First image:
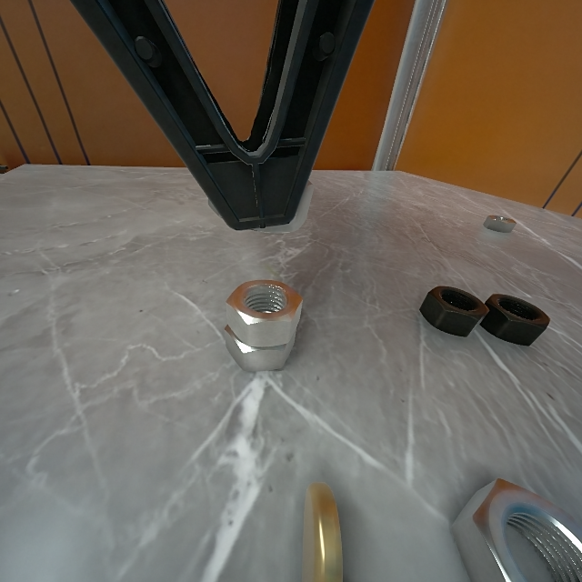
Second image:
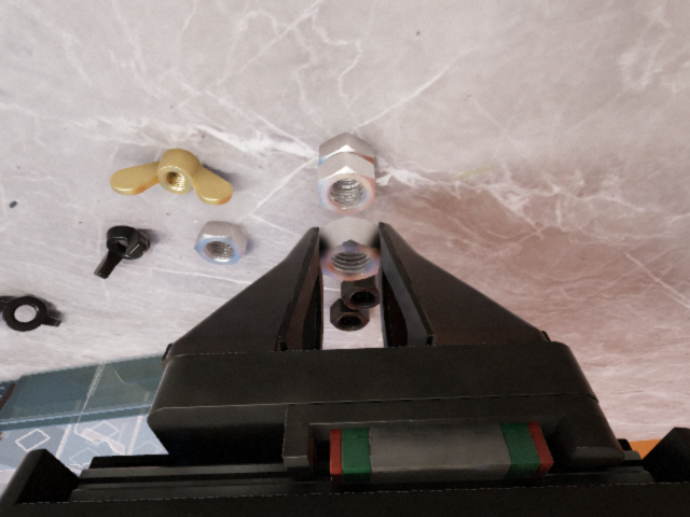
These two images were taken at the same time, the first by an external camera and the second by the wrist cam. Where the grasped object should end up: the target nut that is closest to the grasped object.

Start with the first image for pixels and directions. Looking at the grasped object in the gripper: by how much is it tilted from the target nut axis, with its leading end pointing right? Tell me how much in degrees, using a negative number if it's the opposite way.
-7
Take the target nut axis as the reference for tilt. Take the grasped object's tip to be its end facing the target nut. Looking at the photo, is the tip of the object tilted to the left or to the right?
To the left.
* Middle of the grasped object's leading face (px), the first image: (259, 217)
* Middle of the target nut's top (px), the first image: (265, 296)
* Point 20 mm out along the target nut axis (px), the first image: (267, 242)
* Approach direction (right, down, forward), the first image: [-0.09, 0.82, 0.57]
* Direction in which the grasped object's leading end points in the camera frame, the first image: [-0.21, 0.82, 0.54]
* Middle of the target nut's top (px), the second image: (346, 194)
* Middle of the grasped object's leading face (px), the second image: (349, 237)
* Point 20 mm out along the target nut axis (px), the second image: (347, 228)
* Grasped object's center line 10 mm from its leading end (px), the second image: (350, 260)
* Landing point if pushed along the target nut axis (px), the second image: (348, 189)
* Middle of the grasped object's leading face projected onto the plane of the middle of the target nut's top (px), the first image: (257, 296)
